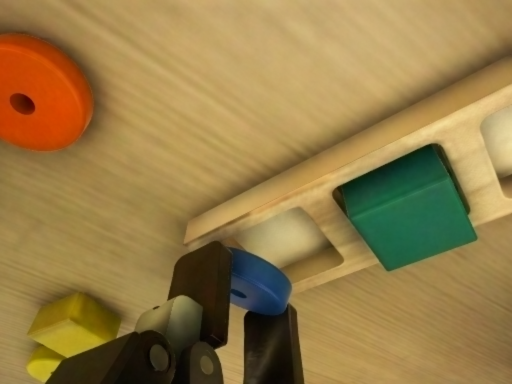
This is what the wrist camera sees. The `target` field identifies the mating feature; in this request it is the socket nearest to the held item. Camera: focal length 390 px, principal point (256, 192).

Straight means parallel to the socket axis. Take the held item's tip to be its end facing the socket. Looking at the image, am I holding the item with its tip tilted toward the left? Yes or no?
No

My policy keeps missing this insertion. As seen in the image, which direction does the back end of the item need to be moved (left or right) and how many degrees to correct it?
Right, 21 degrees

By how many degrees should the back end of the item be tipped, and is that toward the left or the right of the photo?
21°, toward the right.

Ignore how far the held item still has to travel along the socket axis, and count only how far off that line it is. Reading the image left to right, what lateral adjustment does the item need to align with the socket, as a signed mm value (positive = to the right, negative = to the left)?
+14.0 mm

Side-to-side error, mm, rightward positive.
-14.0 mm

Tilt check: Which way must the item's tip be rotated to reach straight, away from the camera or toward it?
The tip must be rotated 16° away from the camera.
